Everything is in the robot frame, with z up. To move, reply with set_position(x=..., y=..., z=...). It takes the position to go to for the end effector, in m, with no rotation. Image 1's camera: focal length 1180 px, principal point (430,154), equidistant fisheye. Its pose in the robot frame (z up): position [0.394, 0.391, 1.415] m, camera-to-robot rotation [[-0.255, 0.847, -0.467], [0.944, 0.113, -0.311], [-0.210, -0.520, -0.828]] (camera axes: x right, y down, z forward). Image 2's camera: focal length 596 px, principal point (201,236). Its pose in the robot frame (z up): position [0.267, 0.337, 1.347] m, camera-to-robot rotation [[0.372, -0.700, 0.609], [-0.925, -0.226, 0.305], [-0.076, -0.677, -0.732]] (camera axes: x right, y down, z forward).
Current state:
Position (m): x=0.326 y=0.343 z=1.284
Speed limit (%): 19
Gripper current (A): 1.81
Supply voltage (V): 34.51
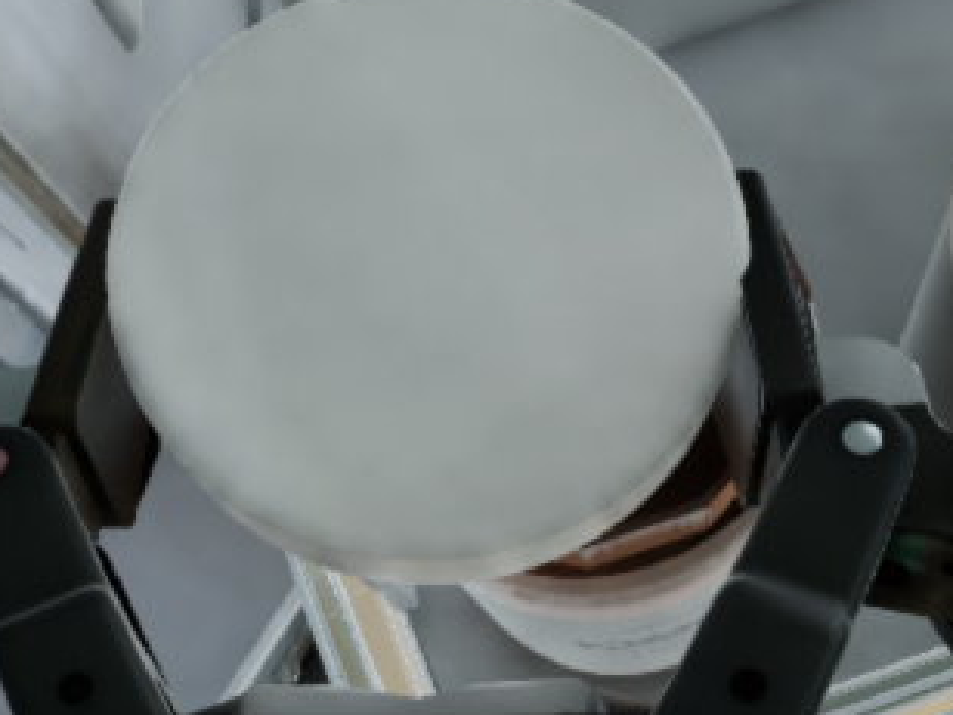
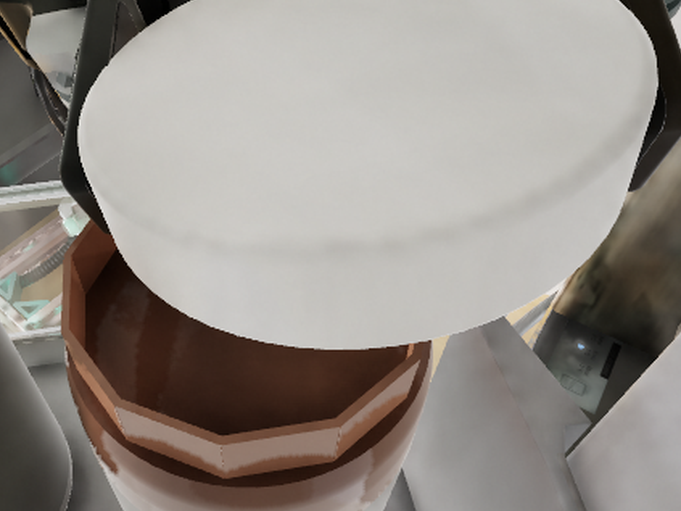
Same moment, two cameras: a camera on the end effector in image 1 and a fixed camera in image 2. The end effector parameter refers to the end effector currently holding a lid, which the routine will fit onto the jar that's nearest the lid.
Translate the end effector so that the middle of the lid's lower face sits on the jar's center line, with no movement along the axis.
set_position(x=0.317, y=0.357, z=1.284)
